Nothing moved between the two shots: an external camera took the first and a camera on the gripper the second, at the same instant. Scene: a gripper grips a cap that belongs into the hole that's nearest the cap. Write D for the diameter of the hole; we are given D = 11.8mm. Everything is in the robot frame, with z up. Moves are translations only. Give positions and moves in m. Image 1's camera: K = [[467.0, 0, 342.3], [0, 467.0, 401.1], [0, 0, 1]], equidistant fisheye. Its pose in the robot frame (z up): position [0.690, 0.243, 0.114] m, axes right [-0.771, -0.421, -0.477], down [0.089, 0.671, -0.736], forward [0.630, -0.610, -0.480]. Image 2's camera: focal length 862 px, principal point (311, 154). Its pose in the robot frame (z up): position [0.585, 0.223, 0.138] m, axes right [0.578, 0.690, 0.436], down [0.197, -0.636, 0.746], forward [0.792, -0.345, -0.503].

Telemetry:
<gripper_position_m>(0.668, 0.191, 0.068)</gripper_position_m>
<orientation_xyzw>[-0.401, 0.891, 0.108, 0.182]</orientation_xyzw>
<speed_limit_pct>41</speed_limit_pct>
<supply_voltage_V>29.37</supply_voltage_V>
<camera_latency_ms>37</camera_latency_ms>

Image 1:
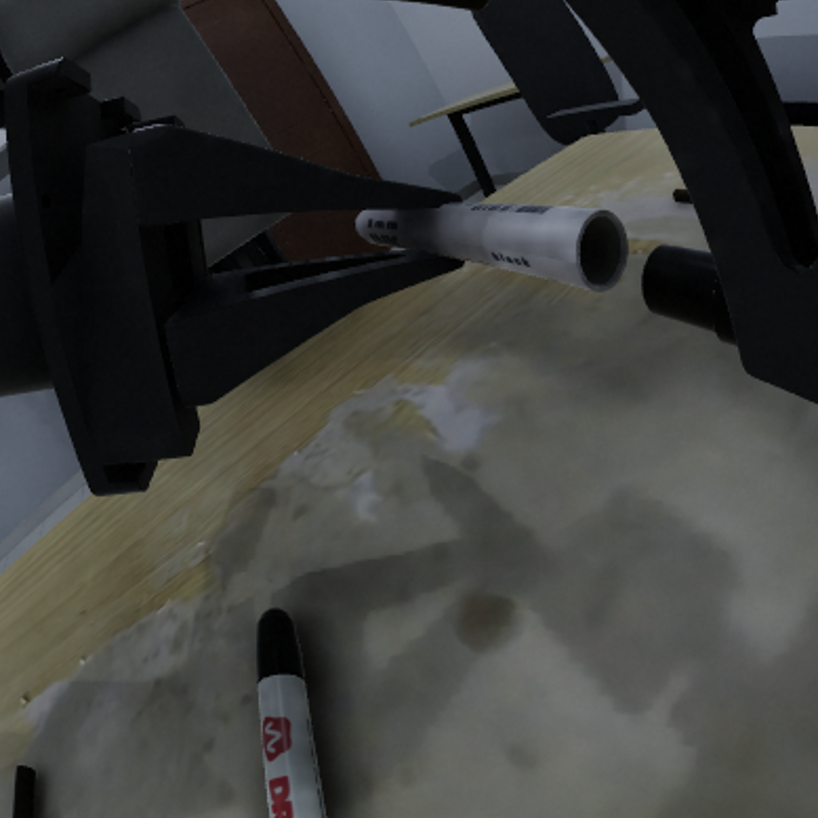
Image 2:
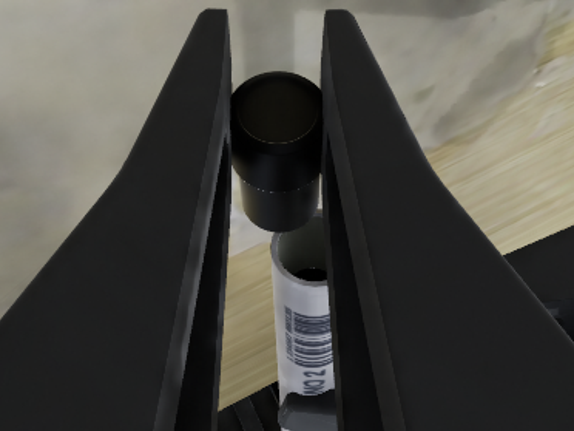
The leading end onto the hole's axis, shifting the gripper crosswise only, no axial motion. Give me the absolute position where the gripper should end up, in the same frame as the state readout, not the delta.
(0.670, 0.194, 0.073)
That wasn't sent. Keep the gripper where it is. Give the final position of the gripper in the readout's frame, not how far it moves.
(0.668, 0.191, 0.068)
